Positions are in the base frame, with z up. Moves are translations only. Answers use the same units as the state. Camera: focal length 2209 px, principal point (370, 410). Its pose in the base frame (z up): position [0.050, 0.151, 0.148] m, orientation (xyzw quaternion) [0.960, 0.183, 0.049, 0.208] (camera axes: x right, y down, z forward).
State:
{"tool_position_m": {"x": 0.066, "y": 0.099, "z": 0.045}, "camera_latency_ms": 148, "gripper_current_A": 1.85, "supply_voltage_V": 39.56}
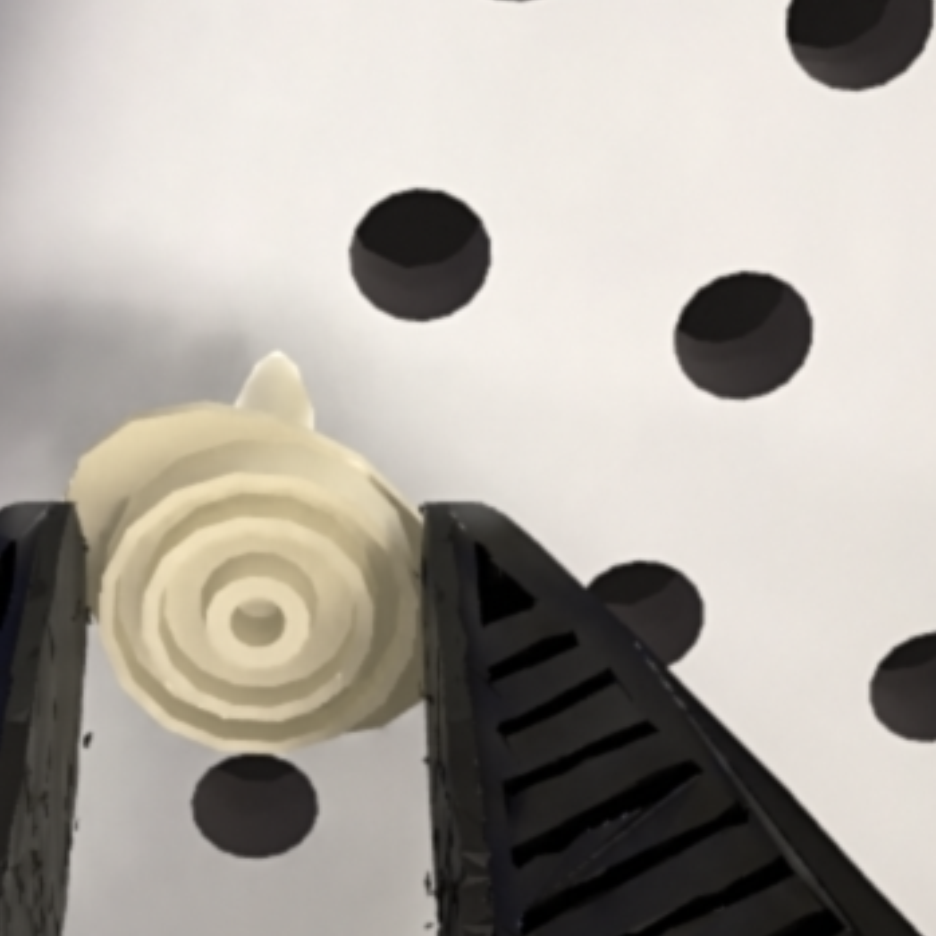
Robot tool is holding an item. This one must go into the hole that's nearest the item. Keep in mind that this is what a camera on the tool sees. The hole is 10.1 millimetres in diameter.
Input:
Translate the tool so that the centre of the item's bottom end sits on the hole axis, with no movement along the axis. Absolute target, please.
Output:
{"x": 0.074, "y": 0.106, "z": 0.045}
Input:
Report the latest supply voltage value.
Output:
39.56 V
